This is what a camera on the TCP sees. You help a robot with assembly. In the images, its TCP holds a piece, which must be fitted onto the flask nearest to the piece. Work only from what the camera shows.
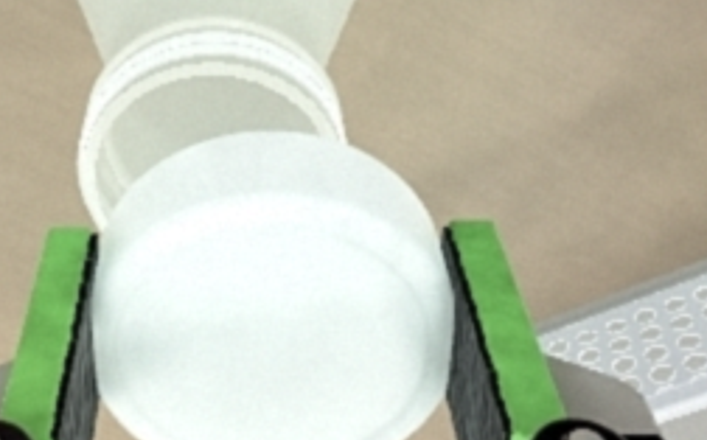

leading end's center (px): (268, 273)
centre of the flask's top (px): (214, 181)
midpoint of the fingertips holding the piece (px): (268, 273)
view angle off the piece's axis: 39°
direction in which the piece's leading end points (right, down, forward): [0.02, -0.46, 0.89]
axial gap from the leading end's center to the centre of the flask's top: 19 mm
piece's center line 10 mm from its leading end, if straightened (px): (270, 314)

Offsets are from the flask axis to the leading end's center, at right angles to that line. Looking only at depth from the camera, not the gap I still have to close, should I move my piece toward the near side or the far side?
Toward the near side.

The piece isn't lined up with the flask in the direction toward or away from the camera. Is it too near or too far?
Too far

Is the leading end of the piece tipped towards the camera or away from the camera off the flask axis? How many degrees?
2° towards

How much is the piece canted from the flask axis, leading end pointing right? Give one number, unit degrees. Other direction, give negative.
1
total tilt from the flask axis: 2°
